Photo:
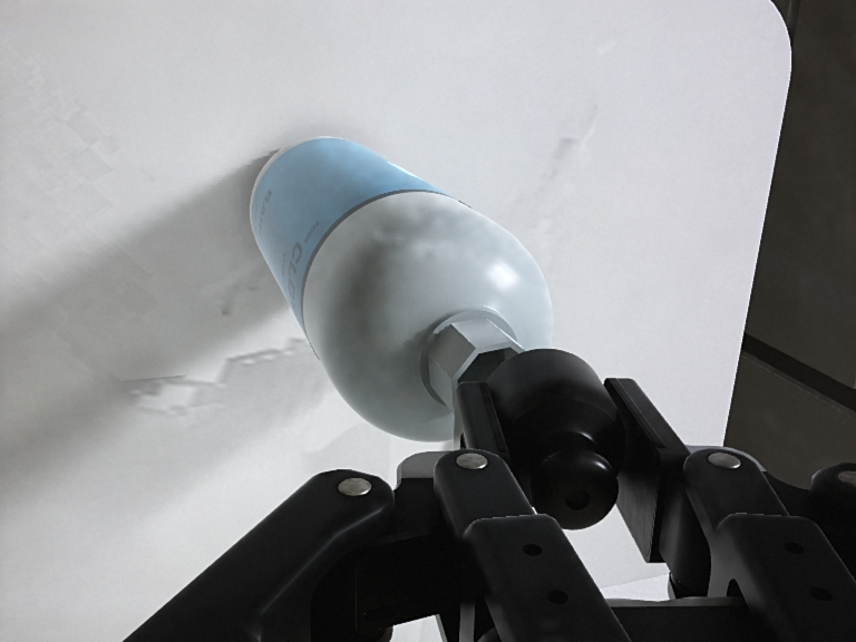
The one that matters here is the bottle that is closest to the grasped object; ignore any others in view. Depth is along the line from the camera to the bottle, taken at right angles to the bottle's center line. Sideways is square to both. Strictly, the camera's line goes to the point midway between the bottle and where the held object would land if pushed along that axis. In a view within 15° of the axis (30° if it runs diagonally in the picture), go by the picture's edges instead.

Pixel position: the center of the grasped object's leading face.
(540, 404)

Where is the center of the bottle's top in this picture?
(496, 387)

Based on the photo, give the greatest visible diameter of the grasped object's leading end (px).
127

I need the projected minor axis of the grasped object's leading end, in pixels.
112

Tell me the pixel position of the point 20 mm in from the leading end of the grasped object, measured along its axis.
(558, 451)

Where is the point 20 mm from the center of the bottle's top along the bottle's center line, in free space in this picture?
(535, 427)

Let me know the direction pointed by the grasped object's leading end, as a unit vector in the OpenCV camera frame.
[-0.05, -0.36, 0.93]

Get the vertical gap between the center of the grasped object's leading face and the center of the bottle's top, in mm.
8.9

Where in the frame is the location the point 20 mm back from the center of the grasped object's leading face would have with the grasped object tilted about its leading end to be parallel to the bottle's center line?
(585, 447)

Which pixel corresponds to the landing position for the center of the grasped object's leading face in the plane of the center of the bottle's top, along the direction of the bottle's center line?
(522, 387)

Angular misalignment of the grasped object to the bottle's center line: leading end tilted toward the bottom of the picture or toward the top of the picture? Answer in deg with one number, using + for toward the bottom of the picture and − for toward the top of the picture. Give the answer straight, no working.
-12

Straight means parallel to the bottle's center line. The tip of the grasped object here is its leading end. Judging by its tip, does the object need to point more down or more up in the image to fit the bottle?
down

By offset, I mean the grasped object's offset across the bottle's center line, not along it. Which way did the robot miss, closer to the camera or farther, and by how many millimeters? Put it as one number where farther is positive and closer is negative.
+5.3 mm

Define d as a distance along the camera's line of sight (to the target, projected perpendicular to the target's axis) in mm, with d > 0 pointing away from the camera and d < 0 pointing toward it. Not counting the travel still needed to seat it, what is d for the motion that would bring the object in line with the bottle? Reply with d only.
-5.3

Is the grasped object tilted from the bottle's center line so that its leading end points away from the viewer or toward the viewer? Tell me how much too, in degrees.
10 deg away

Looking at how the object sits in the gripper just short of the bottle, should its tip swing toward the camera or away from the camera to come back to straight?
Its tip should swing 10° toward the camera.
